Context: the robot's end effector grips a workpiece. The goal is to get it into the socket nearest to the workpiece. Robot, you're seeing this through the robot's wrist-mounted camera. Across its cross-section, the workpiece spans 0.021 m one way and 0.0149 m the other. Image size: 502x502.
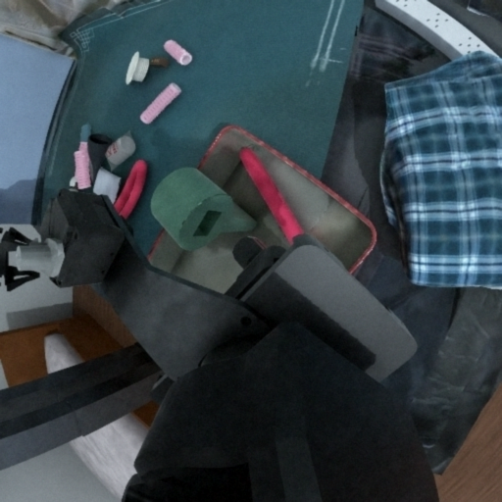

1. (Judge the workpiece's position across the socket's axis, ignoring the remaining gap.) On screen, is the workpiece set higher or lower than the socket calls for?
higher
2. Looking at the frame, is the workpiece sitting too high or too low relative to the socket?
Too high
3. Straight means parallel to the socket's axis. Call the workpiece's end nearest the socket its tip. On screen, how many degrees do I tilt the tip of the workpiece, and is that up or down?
4°, down
